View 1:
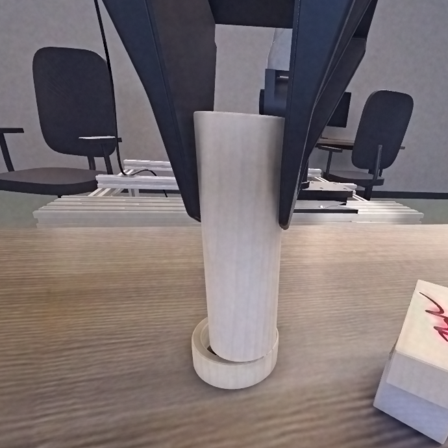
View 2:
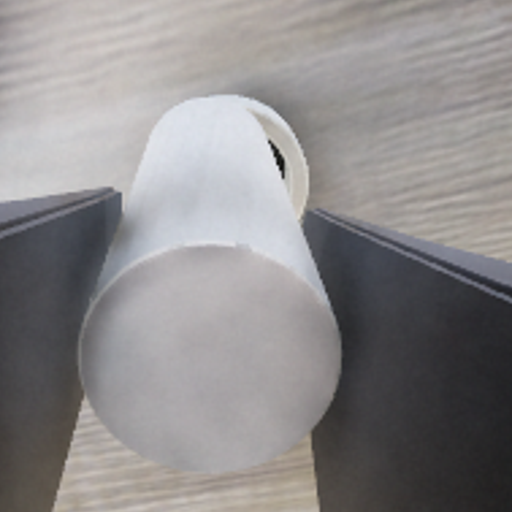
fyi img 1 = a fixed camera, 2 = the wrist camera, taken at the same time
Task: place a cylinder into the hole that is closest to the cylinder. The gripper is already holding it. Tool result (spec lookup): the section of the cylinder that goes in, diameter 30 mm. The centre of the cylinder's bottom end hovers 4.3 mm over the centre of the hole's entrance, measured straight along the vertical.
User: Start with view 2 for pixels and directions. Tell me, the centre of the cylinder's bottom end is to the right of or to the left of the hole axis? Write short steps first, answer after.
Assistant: Leading end at (208, 158), hole at (225, 186)
Gap along the axis ≈ 4.3 mm
Pushed straight in, it lands at (208, 153)
Its miss has a component of 17.5 px to the left
Scale that way ≈ 3.98 px/mm
Offset = 17.5 / 3.98 = 4.4 mm
Answer: Left
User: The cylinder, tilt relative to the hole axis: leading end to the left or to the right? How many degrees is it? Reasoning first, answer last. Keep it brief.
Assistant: Leading end at (208, 158)
50 mm back along its center line: (207, 233)
If it were straight, that would be at (202, 230)
The difference has a component of 5.3 px to the right
At about 5.84 px/mm, that's 5.3 / 5.84 = 0.9 mm
Its tail end leans asin(0.9 / 50) = 1° that way, so its leading end points to the left
Answer: 1° left
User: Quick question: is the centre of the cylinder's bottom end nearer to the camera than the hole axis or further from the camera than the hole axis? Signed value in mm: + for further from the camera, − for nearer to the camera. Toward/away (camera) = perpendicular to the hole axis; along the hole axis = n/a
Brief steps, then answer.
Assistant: View 2: leading end at (208, 158), hole at (225, 186)
View 1: leading end at (243, 338), hole at (236, 332)
Let g be the gap along the axis, d the offset away from view 2's camera, and s the offset to the right in view 2
s ≈ -4.4 mm
In view 2 it looks -7.0 mm out along the axis: 0.29 g + 0.96 d + 0.04 s = -7.0
In view 1 it looks -2.4 mm out along the axis: 0.77 g + 0.63 d + 0.09 s = -2.4
Solving: g = 4.3 mm, d = -8.4 mm
Answer: -8.4
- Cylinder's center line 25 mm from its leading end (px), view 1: (243, 291)
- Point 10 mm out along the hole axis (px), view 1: (236, 316)
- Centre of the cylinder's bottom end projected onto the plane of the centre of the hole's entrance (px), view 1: (243, 345)
